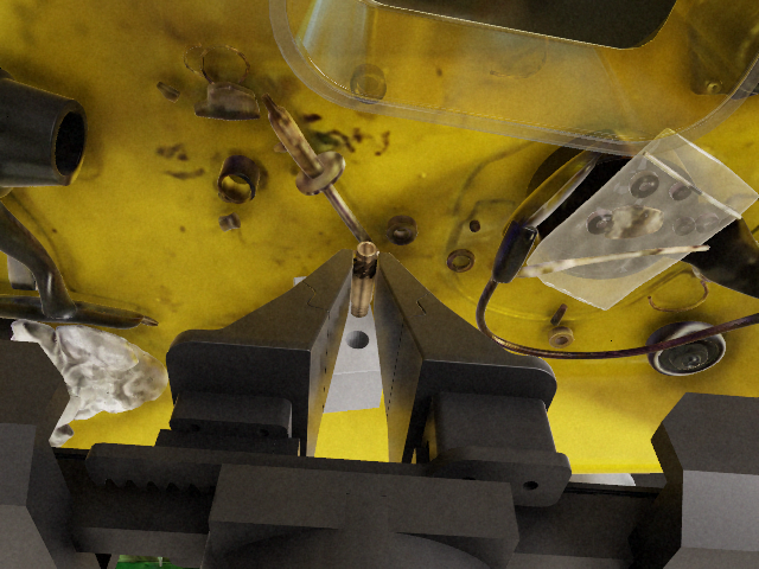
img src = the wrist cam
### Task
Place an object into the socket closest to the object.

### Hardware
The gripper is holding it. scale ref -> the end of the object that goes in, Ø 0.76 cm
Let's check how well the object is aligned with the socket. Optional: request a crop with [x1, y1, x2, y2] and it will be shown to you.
[290, 220, 460, 390]
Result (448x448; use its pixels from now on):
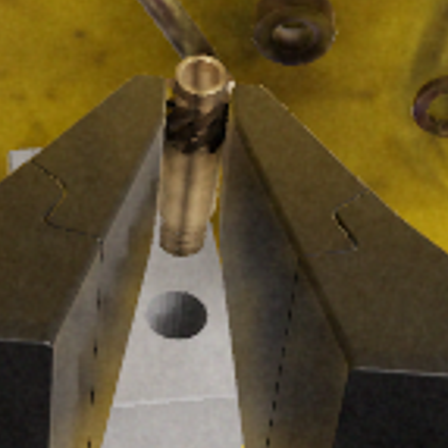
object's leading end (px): (181, 235)
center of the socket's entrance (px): (176, 315)
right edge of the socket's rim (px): (208, 318)
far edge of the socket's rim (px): (179, 291)
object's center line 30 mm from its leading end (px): (199, 91)
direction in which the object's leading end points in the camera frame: [-0.10, 0.60, 0.80]

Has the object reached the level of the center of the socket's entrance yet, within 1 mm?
no
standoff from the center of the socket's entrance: 1.24 cm
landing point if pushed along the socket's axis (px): (174, 296)

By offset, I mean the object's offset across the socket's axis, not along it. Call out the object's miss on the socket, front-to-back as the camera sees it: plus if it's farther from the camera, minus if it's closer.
+3.2 mm

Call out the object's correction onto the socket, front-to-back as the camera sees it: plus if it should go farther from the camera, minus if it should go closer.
-3.2 mm

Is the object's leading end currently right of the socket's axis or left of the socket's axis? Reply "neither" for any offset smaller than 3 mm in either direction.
neither

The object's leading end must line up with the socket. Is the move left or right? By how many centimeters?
right, 0.05 cm

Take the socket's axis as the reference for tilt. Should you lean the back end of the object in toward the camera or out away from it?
away

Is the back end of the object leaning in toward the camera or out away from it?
toward
